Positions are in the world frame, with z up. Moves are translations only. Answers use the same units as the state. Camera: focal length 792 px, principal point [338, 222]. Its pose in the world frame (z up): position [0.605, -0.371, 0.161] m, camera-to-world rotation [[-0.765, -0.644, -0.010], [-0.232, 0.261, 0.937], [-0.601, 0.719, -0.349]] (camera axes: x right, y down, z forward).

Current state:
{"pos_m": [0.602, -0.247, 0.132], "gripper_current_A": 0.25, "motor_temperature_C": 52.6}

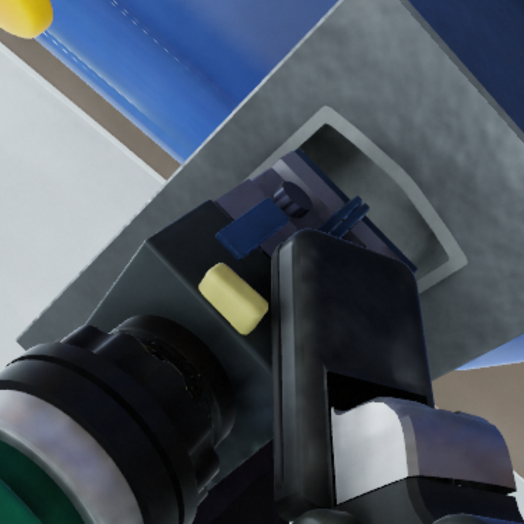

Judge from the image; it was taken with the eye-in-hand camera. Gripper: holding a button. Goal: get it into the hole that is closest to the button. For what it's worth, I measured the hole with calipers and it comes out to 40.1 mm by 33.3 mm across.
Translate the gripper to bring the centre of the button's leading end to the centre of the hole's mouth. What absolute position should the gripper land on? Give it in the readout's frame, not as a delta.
[0.602, -0.236, 0.123]
